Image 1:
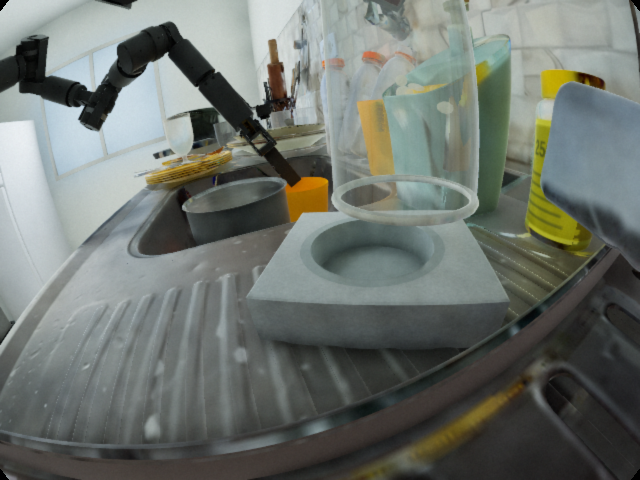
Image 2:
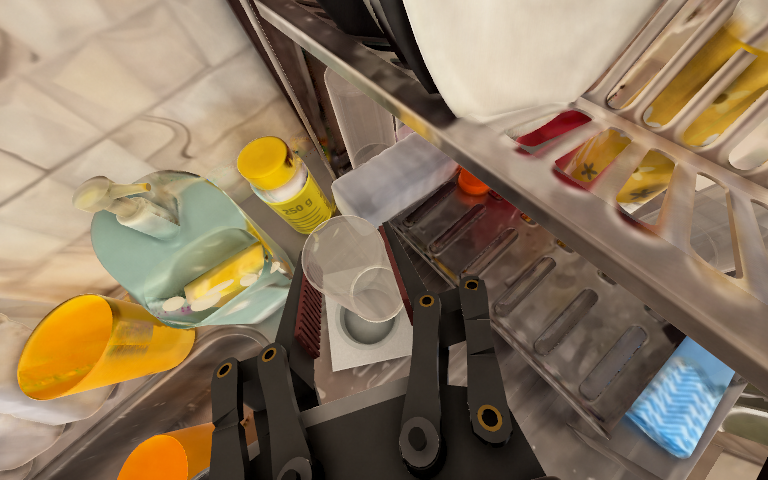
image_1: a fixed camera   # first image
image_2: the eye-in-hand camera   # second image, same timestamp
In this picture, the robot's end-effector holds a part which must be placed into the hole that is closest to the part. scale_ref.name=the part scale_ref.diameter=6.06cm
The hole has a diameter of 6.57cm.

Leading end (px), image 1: (405, 198)
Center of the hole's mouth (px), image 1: (372, 243)
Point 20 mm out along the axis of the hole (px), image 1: (370, 207)
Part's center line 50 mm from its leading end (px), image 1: (400, 74)
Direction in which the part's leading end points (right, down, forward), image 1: [0.10, 0.90, 0.43]
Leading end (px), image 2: (377, 292)
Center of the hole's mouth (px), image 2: (367, 314)
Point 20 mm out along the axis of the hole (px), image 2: (363, 312)
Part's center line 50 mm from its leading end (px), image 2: (368, 281)
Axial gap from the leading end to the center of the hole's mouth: 31 mm
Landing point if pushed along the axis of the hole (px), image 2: (381, 297)
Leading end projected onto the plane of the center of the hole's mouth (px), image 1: (403, 263)

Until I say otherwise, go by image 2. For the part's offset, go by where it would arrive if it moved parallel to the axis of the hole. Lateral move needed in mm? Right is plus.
-17 mm

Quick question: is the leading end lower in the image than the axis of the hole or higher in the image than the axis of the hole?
Higher
